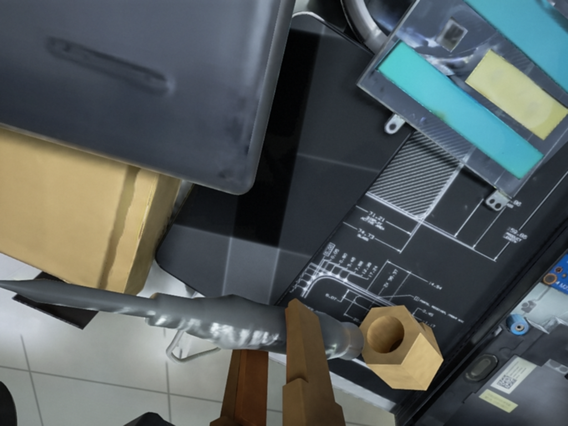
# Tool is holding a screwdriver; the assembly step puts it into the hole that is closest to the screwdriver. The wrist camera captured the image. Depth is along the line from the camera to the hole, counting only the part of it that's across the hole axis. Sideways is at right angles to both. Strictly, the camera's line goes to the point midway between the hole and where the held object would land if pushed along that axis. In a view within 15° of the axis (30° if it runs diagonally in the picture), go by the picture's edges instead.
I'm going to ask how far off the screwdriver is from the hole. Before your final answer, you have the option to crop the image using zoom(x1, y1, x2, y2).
zoom(290, 270, 420, 400)
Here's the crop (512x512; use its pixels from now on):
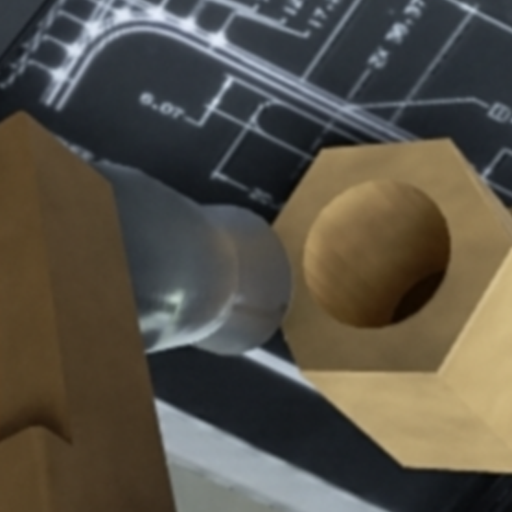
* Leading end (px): (241, 281)
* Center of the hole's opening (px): (375, 252)
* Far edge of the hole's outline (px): (325, 206)
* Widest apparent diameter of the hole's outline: 156 px
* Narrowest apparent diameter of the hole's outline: 140 px
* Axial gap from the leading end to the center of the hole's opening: 5.1 mm
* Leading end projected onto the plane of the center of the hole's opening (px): (259, 297)
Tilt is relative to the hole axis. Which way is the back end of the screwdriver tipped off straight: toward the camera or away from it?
The back end is tipped toward the camera.
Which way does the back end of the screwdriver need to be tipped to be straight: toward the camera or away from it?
The back end needs to be tipped away from the camera.
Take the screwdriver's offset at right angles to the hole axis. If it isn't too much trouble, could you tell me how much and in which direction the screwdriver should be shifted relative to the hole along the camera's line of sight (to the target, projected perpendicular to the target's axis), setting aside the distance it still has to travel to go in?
8.3 mm toward the camera
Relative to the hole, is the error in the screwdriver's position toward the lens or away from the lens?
Away from the lens
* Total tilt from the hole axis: 20.4°
